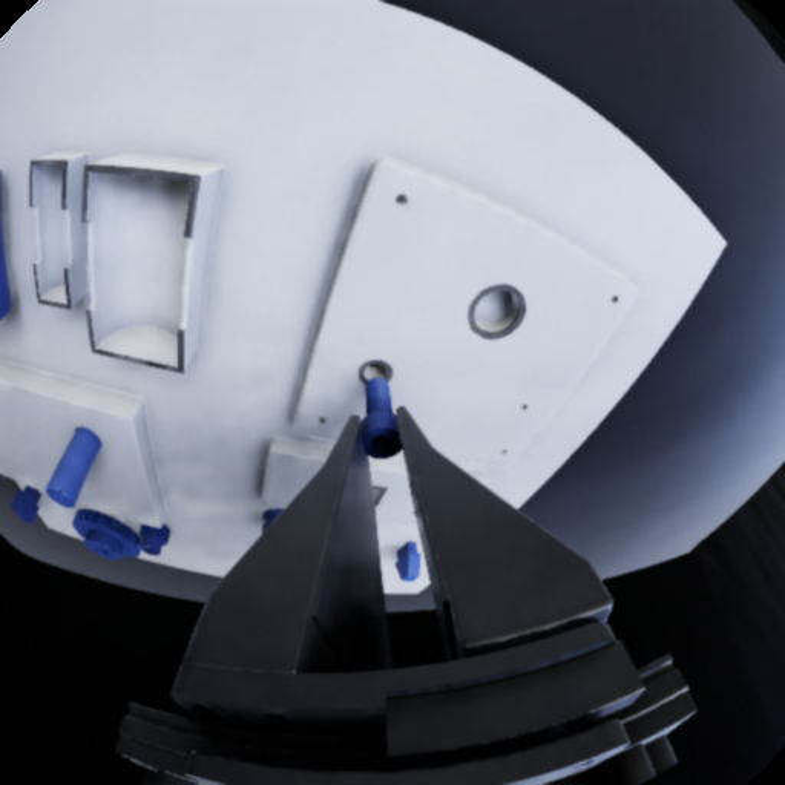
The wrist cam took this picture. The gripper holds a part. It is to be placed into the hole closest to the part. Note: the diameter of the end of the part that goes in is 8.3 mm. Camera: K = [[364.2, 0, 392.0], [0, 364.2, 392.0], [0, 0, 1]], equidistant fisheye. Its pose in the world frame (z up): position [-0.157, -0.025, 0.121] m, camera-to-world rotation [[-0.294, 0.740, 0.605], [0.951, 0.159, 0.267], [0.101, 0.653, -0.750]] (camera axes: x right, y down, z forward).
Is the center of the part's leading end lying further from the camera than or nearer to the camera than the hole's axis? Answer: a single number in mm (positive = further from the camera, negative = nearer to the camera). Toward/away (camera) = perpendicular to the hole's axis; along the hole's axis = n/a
-0.4
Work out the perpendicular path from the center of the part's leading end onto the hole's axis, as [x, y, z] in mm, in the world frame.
[0.4, 0.1, 0.0]
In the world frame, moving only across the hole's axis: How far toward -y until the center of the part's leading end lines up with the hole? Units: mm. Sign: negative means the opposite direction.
-0.1
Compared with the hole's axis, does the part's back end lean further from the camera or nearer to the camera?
nearer
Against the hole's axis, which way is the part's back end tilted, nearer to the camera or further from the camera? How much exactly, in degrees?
4° nearer
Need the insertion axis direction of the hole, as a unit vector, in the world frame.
[0.00, 0.00, -1.00]
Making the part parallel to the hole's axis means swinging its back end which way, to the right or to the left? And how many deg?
1° right
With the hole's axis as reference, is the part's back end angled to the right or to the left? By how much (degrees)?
1° left
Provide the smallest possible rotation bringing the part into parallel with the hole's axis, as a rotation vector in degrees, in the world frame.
[-2, 4, 0]
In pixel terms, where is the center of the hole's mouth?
(375, 373)
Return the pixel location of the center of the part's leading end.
(377, 387)
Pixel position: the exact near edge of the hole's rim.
(374, 364)
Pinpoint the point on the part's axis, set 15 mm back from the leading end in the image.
(379, 415)
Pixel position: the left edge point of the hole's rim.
(363, 375)
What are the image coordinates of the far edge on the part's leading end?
(378, 396)
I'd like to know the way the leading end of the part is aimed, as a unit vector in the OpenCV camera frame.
[-0.09, -0.60, 0.80]
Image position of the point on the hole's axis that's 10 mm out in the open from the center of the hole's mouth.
(377, 391)
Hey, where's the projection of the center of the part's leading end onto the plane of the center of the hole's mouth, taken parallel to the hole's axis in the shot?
(375, 373)
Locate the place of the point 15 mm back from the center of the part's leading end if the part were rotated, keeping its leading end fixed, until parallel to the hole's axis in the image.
(380, 417)
